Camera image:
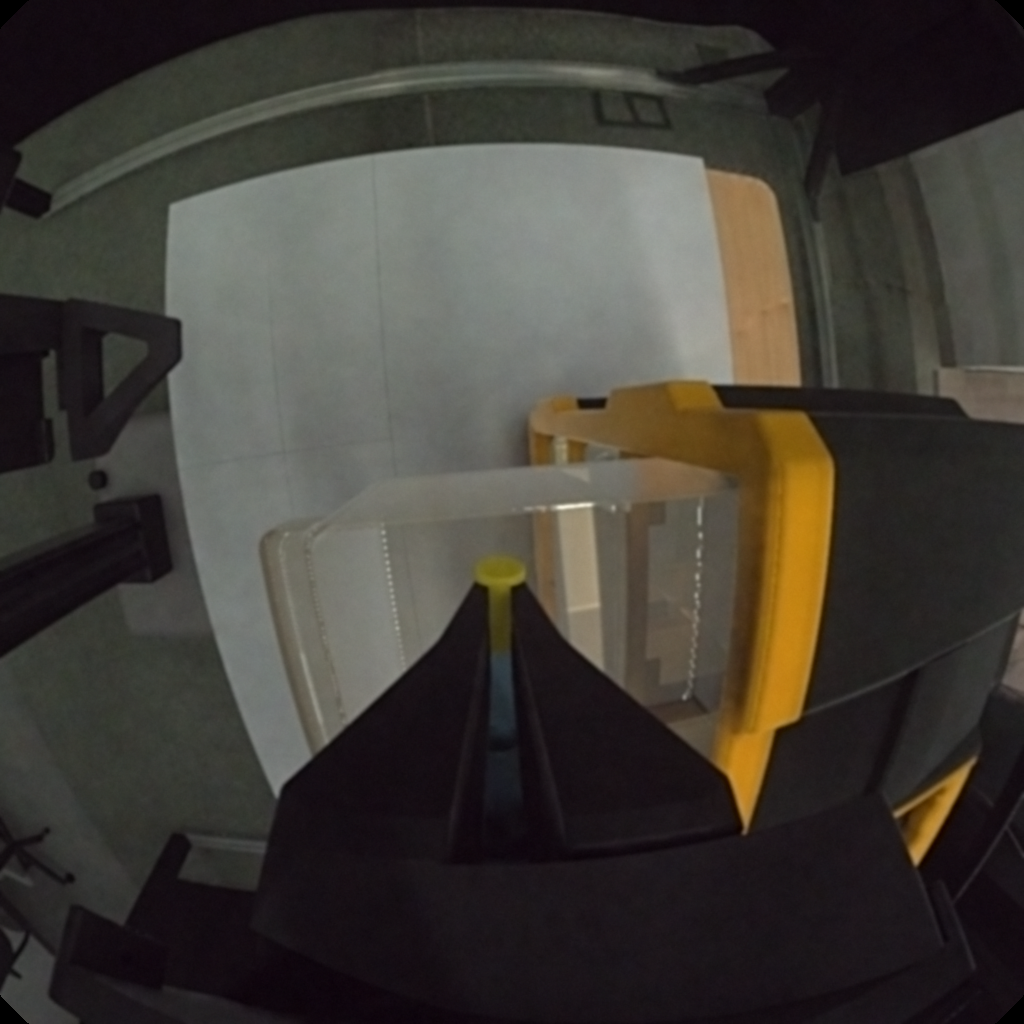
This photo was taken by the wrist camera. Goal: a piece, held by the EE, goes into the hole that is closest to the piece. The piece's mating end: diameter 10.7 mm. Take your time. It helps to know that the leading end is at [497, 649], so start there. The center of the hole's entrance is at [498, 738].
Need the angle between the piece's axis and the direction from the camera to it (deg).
52°
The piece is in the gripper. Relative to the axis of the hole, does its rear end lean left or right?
Right
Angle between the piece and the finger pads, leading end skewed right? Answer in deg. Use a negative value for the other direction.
-2
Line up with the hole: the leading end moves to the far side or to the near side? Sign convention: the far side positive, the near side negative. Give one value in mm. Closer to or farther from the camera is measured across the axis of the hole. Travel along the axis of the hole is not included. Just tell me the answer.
-6
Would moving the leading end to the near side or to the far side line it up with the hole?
Near side
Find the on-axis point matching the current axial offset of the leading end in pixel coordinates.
[492, 660]
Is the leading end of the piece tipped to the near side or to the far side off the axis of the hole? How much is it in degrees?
Far side, 10°
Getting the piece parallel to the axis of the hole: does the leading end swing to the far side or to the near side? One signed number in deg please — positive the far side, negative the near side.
-10
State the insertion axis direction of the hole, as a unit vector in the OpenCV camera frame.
[0.04, 0.98, 0.20]
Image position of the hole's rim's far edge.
[497, 725]
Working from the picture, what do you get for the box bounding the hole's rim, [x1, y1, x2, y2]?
[475, 725, 520, 752]
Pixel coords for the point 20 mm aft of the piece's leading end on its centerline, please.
[499, 581]
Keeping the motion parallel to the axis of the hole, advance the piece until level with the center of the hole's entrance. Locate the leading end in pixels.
[502, 725]
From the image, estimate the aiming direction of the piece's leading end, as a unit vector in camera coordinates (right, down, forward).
[-0.03, 0.93, 0.37]
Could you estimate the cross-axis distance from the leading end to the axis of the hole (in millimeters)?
6 mm
